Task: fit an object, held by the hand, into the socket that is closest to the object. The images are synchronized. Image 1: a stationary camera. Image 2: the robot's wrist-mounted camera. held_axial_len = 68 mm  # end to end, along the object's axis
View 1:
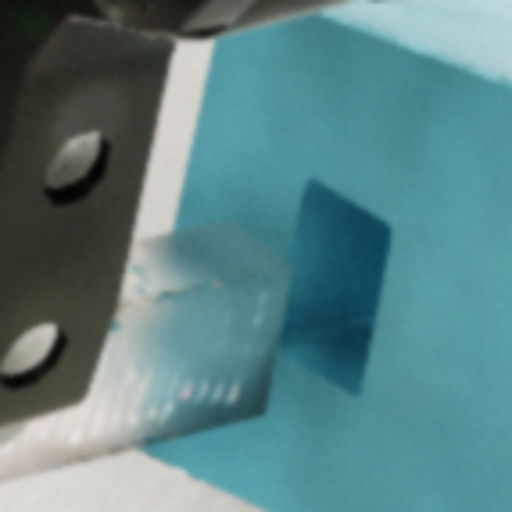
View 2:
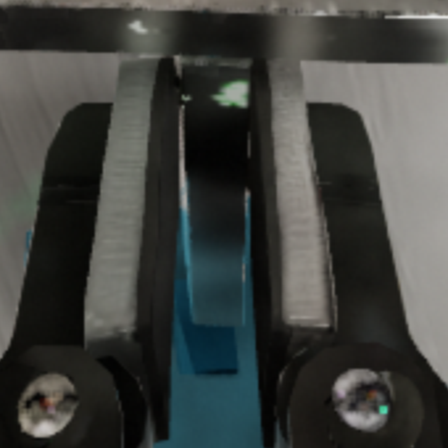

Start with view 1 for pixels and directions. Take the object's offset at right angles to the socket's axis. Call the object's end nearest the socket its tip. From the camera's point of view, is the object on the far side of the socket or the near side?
The far side

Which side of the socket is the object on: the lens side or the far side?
the far side

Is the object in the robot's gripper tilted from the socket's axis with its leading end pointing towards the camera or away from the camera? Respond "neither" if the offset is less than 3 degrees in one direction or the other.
towards

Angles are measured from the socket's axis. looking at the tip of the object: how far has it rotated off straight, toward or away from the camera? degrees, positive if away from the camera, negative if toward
-6°
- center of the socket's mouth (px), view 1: [333, 287]
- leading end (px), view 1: [248, 316]
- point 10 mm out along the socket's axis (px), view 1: [261, 303]
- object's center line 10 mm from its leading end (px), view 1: [163, 334]
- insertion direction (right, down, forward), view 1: [0.57, -0.09, 0.82]
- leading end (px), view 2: [213, 285]
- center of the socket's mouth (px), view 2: [202, 325]
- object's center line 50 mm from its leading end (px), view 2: [209, 69]
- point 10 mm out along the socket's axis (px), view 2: [194, 296]
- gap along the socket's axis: 7.1 mm
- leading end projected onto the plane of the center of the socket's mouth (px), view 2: [218, 306]
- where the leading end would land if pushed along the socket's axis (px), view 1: [299, 305]

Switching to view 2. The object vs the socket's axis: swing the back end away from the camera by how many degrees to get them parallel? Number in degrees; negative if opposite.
-1
